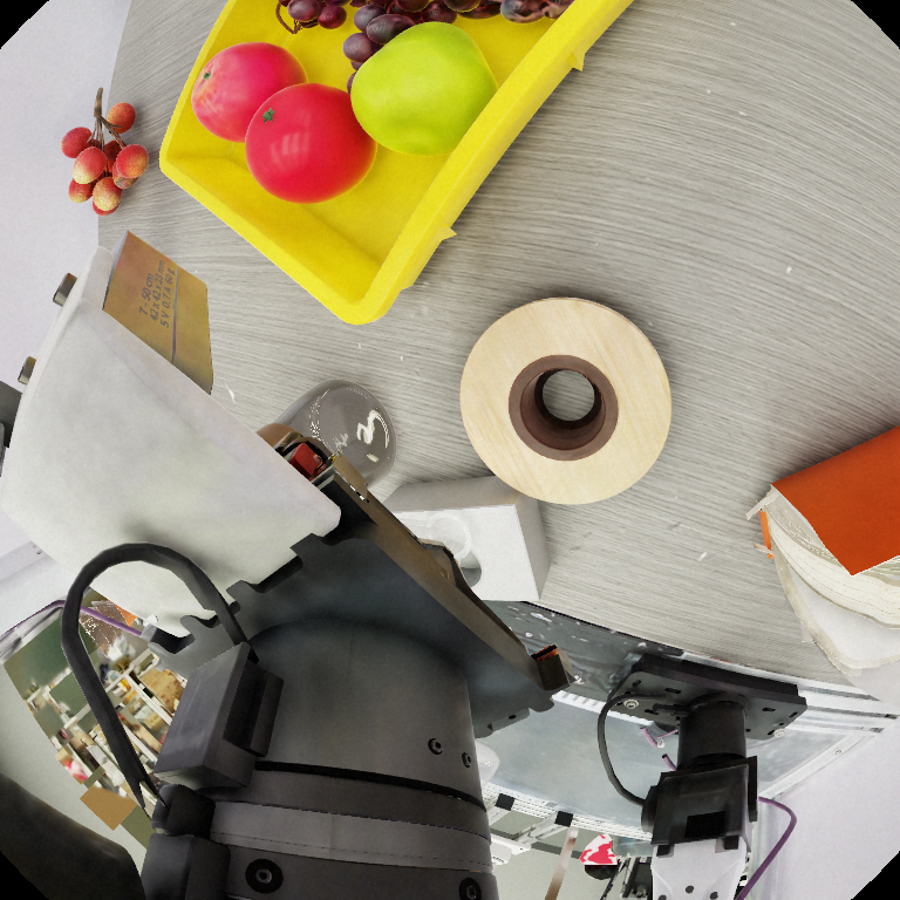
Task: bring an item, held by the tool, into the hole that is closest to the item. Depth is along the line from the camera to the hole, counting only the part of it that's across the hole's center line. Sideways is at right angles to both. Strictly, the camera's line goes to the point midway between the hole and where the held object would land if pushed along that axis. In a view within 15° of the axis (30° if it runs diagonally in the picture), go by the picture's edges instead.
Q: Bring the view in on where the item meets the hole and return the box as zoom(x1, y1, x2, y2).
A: zoom(310, 360, 570, 620)
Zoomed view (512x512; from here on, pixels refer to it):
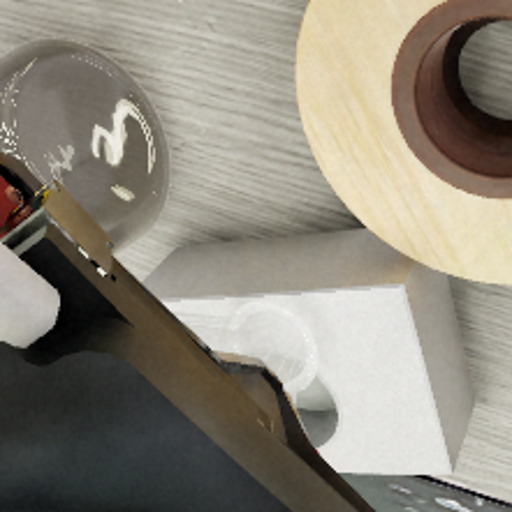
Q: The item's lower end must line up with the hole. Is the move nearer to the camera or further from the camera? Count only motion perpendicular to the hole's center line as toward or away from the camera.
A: further
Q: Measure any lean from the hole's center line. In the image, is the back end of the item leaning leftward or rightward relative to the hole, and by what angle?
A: Leftward, 10°
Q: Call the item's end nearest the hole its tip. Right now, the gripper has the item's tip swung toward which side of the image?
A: Right
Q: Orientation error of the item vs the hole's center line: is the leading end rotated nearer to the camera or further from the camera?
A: further
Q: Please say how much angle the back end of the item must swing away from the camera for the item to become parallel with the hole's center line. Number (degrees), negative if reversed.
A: 5
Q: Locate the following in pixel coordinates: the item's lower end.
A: (273, 346)
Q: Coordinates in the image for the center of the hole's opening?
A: (277, 404)
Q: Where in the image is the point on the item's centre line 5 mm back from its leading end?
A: (265, 353)
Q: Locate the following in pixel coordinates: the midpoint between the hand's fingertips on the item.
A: (227, 360)
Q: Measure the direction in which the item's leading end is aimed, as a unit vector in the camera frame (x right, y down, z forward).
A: [0.49, -0.26, 0.83]
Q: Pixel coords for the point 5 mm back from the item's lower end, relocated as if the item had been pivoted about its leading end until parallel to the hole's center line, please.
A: (267, 355)
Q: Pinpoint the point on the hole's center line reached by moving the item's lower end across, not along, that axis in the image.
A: (268, 418)
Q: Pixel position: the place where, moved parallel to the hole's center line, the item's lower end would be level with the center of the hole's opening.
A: (282, 332)
